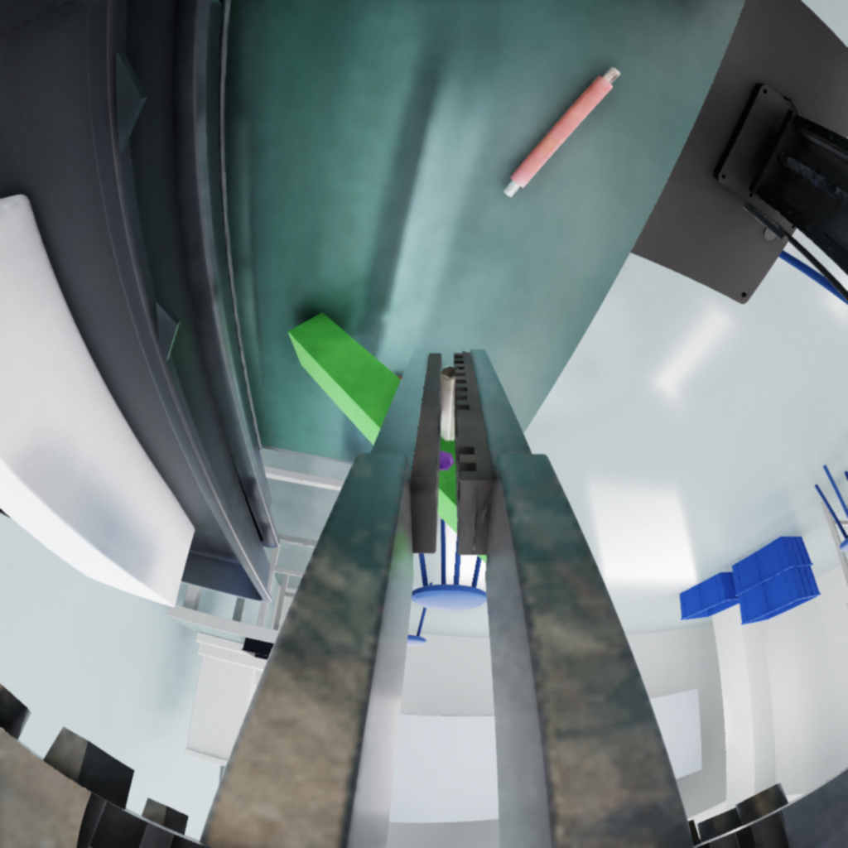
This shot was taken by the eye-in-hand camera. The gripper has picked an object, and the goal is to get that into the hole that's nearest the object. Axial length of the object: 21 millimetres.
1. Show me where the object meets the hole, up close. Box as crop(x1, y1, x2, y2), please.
crop(360, 330, 520, 490)
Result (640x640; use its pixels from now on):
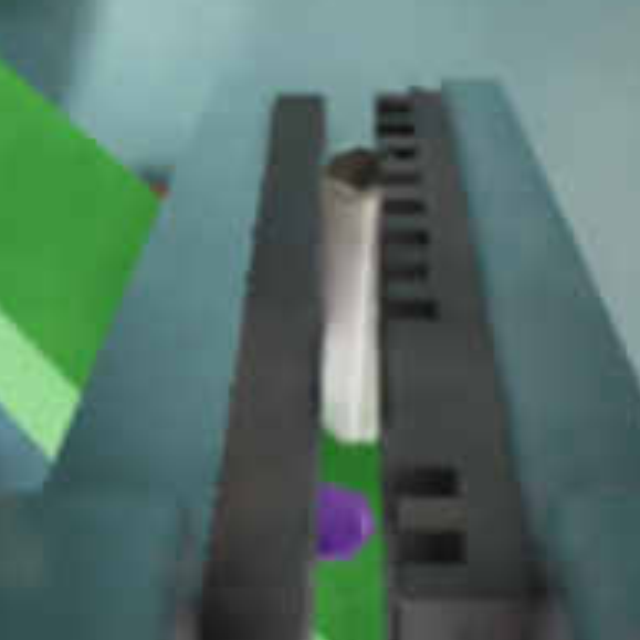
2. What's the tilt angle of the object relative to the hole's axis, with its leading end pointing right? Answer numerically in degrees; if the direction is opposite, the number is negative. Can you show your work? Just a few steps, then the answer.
Leading end at (355, 418)
20 mm back along its center line: (359, 184)
If it were straight, that would be at (334, 180)
The difference has a component of 24.9 px right
At about 19.52 px/mm, that's 24.9 / 19.52 = 1.3 mm
Its rear end leans asin(1.3 / 20) = 4° that way, so its leading end points left
Answer: -4
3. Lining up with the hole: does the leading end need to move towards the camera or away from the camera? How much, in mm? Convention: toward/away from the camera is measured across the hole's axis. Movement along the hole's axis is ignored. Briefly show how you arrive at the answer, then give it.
Leading end at (355, 418), hole at (327, 523)
Gap along the axis ≈ 5.9 mm
Pushed straight in, it lands at (360, 474)
Its miss has a component of 45.1 px away from the camera
Scale that way ≈ 13.02 px/mm
Offset = 45.1 / 13.02 = 3.5 mm
Answer: towards, 3.5 mm
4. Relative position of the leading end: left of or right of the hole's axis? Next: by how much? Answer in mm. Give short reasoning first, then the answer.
Leading end at (355, 418), hole at (327, 523)
Gap along the axis ≈ 5.9 mm
Pushed straight in, it lands at (360, 474)
Its miss has a component of 38.1 px right
Scale that way ≈ 15.98 px/mm
Offset = 38.1 / 15.98 = 2.4 mm
Answer: right, 2.4 mm
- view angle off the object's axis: 37°
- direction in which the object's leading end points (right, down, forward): [0.04, 0.62, 0.78]
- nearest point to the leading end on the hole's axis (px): (321, 468)
